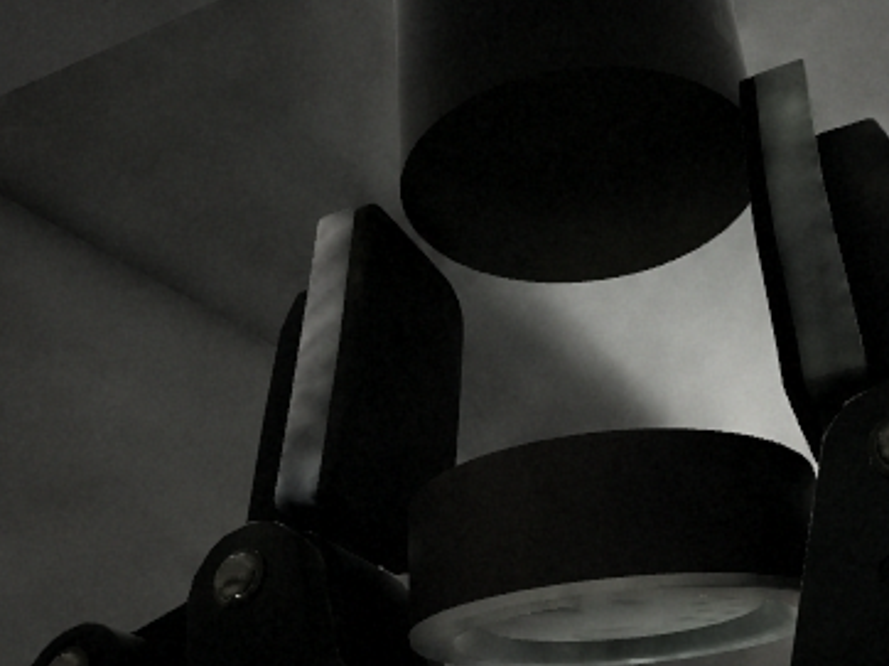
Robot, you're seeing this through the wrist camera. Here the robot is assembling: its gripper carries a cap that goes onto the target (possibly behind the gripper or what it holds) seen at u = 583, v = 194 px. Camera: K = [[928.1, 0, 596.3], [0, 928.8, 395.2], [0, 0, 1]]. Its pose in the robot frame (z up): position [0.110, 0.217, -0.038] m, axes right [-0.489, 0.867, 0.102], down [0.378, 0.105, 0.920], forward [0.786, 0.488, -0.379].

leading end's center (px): (612, 505)
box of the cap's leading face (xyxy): [409, 428, 815, 557]
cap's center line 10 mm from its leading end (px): (622, 604)
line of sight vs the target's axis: 55.5°
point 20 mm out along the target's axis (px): (602, 355)
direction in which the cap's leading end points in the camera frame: [-0.08, -0.91, 0.41]
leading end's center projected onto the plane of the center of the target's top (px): (579, 211)
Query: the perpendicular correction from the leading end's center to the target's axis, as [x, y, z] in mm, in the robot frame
[-3.1, -1.2, 0.0]
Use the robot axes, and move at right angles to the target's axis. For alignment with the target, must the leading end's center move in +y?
no
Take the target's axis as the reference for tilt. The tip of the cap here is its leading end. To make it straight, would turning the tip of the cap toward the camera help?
Yes
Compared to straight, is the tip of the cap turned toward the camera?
No
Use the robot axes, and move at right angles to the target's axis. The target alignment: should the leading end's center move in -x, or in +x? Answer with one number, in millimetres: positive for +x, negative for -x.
-3.1
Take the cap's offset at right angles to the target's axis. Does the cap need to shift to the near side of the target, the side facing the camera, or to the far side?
near
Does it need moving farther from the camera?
No.
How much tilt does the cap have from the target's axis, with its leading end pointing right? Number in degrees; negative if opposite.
1.1
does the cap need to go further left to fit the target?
no
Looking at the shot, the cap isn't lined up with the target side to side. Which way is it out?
Left
